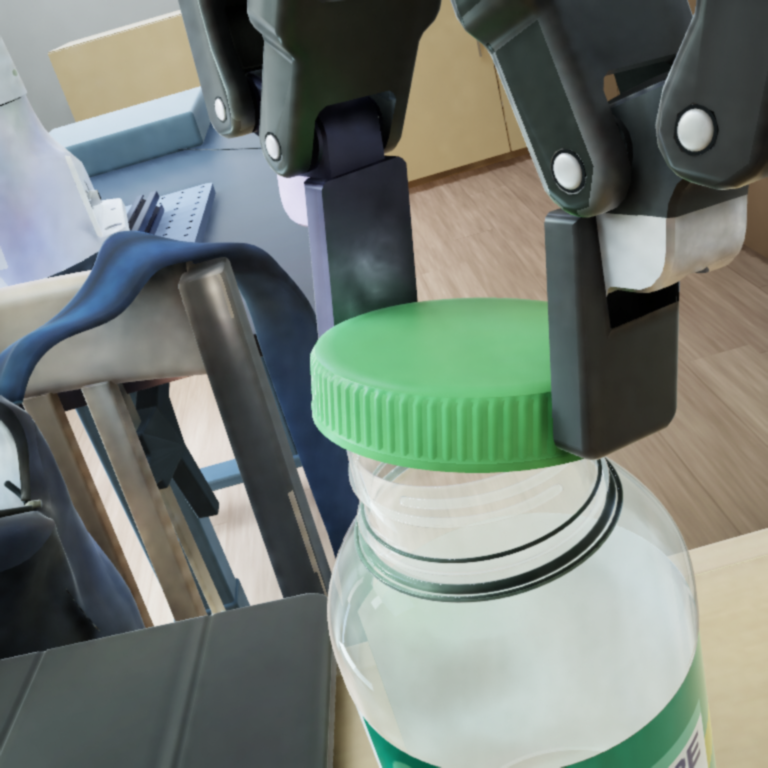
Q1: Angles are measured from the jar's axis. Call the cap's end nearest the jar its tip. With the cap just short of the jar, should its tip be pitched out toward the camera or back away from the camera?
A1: Back away from the camera
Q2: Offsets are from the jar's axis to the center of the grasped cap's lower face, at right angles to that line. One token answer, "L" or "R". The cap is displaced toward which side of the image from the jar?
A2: R
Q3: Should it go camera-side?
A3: No.
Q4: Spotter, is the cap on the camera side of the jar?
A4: Yes
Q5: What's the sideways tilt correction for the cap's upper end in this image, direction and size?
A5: Left, 12°
